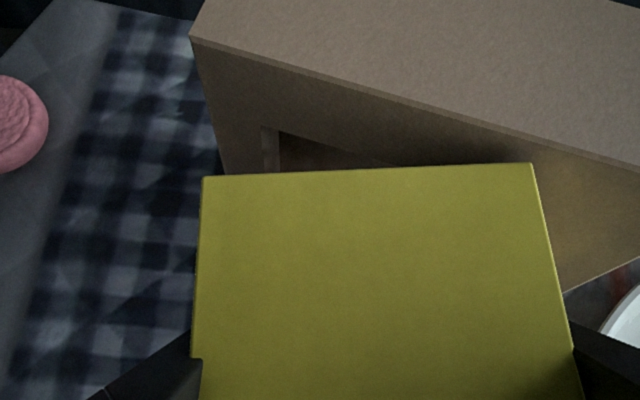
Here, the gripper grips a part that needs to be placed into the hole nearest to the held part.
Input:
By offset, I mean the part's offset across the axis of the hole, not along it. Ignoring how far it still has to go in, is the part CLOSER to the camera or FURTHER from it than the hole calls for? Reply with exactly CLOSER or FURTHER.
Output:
CLOSER

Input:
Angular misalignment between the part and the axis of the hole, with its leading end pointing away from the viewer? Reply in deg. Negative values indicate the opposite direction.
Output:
2

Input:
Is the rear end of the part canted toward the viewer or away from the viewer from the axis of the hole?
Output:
Toward

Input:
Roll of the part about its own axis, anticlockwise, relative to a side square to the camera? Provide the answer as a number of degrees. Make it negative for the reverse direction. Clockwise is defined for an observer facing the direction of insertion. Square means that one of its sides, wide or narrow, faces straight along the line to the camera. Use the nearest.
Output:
-3

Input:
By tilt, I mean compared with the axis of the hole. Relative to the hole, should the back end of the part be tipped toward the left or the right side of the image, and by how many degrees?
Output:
Toward the left side, 19 degrees

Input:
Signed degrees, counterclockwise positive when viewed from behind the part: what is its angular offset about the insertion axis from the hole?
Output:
+5

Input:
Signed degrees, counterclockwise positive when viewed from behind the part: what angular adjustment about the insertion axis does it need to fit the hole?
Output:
-5

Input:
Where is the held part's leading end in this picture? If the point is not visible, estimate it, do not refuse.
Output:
[360, 229]

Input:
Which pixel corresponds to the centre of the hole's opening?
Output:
[372, 215]

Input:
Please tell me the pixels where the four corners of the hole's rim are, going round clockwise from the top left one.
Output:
[260, 124], [529, 206], [449, 278], [269, 221]

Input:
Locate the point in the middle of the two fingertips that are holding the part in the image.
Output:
[356, 332]

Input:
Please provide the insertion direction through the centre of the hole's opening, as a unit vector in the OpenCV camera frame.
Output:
[0.30, -0.88, 0.38]

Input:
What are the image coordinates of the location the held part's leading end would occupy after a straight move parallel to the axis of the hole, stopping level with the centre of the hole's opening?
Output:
[373, 186]

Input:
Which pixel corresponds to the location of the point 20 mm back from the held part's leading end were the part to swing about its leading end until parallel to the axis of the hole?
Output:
[334, 314]
